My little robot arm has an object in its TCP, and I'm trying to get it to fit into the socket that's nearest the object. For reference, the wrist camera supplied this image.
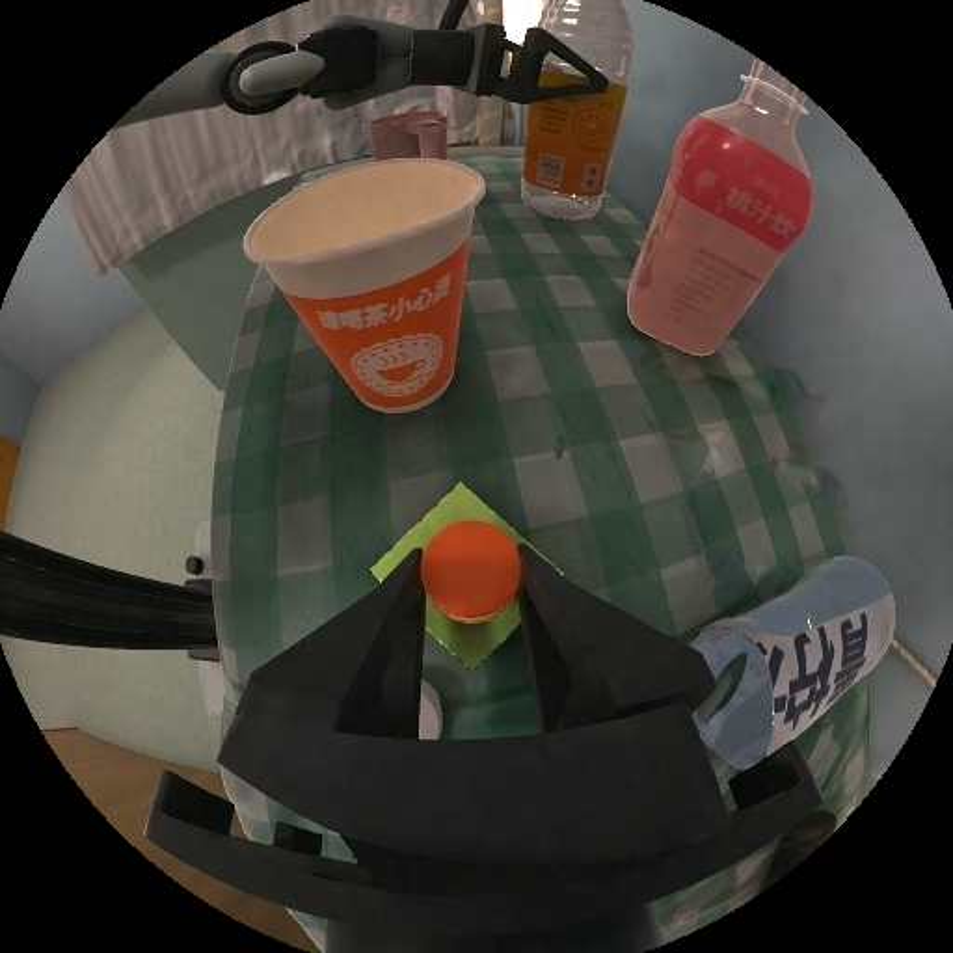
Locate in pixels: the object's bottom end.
(471, 577)

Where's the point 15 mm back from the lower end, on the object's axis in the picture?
(470, 567)

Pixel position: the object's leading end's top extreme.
(471, 533)

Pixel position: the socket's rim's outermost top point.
(471, 533)

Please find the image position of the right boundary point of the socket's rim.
(517, 577)

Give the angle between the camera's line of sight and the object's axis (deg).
11°

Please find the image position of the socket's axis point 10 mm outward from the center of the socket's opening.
(471, 575)

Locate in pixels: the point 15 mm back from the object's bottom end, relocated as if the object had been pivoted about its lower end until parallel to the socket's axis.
(471, 572)

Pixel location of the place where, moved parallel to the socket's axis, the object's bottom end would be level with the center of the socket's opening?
(471, 579)

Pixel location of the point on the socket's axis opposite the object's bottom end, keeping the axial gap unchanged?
(471, 575)

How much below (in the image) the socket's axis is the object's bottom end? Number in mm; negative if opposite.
+0.4

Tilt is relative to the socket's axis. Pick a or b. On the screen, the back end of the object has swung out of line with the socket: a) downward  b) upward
b
